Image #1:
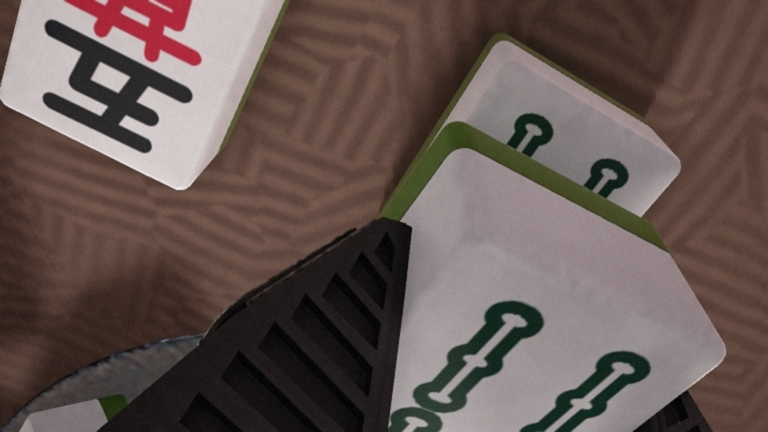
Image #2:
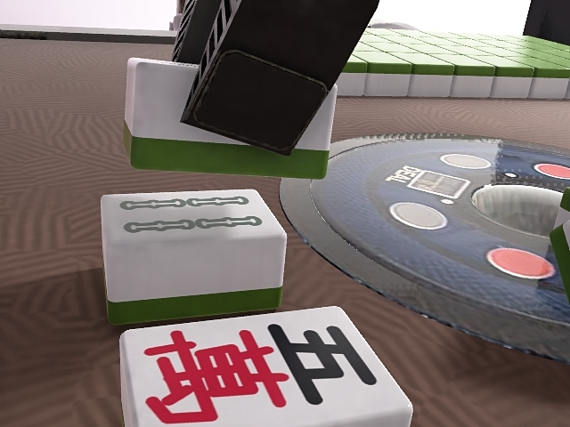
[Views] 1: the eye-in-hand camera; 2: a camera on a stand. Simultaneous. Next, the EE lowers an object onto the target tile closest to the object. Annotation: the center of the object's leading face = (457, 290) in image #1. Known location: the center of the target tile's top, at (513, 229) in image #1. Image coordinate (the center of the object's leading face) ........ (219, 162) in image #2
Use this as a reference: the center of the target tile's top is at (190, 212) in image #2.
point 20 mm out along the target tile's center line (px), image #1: (527, 292)
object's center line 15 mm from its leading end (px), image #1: (470, 365)
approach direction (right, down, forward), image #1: [0.08, -0.45, 0.89]
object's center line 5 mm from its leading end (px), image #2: (221, 144)
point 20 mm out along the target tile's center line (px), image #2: (192, 147)
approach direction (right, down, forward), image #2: [-0.08, 0.91, 0.40]
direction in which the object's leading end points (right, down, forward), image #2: [-0.11, 0.96, 0.24]
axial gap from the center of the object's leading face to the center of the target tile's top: 18.3 mm
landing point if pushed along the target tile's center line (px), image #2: (217, 223)
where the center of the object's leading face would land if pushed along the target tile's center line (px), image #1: (455, 233)

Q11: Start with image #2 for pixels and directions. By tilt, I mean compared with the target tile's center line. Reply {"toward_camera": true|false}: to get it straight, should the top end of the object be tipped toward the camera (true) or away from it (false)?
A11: {"toward_camera": true}

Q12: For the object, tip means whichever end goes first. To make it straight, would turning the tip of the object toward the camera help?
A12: No

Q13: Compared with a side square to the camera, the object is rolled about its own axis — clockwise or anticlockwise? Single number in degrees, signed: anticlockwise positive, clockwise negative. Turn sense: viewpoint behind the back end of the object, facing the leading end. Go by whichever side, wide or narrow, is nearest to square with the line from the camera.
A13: 12

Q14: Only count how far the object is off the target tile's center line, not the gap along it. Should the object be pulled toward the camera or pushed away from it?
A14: pushed

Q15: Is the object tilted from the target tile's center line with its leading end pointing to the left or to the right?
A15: left

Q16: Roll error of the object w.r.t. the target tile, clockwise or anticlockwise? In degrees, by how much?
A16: 1 degree clockwise

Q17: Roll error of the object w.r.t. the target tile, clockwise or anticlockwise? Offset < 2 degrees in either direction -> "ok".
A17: ok
